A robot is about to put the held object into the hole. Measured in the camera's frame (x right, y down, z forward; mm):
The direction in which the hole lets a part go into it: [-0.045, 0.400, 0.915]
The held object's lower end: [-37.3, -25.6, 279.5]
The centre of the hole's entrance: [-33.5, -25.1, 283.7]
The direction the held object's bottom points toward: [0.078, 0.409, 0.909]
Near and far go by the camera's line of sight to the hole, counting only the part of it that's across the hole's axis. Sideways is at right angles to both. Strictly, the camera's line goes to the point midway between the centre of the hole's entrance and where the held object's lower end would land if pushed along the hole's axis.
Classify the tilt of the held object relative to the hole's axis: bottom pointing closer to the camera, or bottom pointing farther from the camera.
Closer
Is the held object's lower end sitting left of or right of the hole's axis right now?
Left
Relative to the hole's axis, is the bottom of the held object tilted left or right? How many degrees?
Right, 7°
